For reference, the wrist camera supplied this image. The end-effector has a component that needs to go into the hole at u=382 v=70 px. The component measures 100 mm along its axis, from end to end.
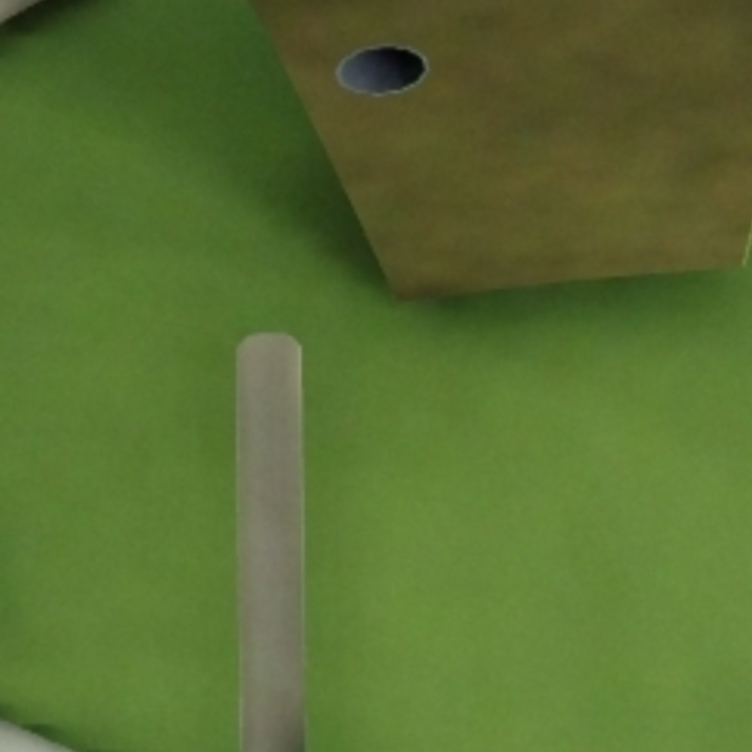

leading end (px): (269,340)
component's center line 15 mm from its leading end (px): (270,558)
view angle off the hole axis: 55 deg
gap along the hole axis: 1.84 cm
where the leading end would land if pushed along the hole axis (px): (246,116)
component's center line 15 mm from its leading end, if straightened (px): (290,555)
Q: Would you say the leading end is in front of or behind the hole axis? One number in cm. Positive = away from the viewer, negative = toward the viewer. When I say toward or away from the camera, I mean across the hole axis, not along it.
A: 0.40
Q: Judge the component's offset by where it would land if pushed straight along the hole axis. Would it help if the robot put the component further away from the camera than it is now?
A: No
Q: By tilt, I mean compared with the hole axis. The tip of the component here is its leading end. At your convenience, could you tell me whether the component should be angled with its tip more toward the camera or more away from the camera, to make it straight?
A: Away
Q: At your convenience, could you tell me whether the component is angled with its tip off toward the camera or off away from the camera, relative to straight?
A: Toward
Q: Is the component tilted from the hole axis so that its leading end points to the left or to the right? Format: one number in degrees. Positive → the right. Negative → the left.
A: 5
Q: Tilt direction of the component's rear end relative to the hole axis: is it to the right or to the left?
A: left
